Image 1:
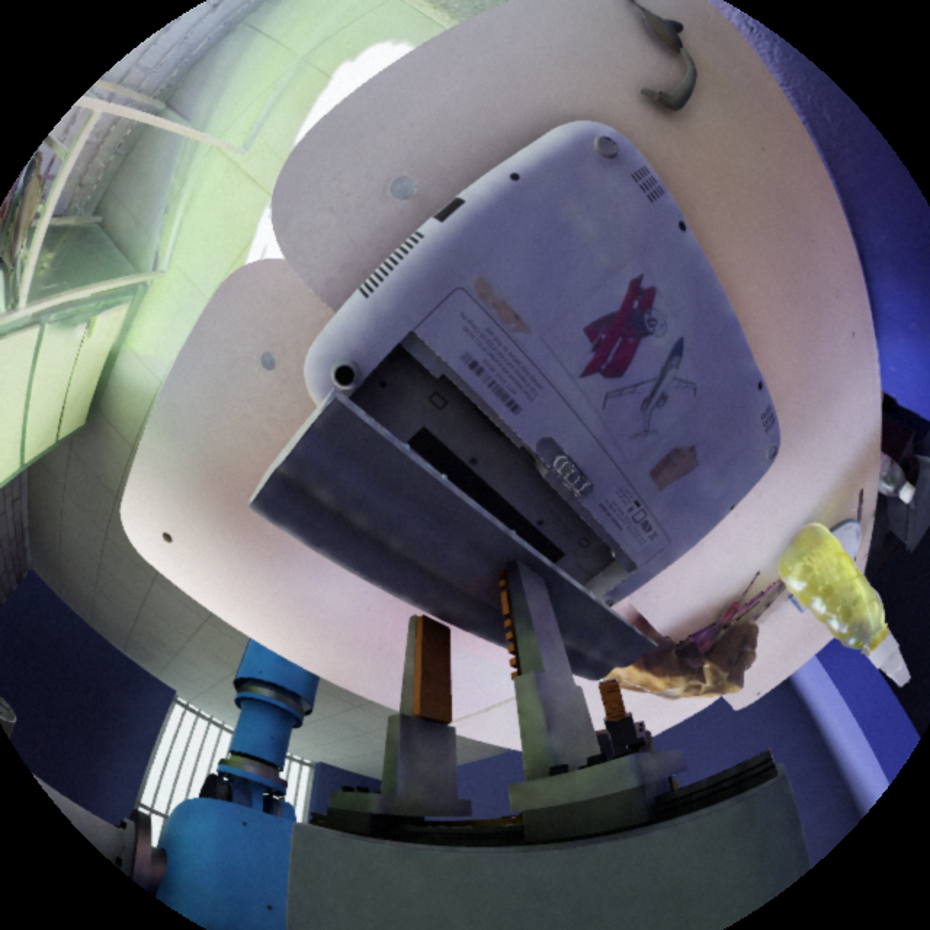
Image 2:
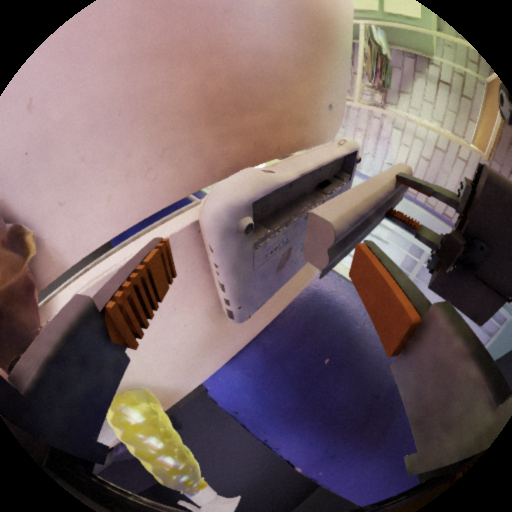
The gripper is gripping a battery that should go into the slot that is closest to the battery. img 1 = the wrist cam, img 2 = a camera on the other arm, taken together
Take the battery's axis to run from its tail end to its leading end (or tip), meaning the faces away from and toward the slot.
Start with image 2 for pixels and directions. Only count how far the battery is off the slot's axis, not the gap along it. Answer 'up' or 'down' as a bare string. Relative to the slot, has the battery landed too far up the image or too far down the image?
up

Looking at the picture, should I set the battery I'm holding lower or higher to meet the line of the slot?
lower

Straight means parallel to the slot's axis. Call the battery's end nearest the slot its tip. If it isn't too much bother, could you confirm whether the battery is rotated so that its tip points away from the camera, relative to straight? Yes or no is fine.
Yes
